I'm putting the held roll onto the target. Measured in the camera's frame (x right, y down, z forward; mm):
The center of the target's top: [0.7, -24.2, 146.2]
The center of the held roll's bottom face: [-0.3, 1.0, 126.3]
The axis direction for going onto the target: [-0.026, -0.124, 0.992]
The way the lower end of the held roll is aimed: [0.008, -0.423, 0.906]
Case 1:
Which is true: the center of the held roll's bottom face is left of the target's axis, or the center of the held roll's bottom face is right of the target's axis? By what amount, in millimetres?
left, 1.6 mm

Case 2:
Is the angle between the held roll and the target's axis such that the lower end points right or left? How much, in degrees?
right, 2°

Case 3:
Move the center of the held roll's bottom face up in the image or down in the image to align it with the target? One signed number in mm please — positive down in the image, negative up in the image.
-22.6

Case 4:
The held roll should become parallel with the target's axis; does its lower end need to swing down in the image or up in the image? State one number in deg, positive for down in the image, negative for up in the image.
+18
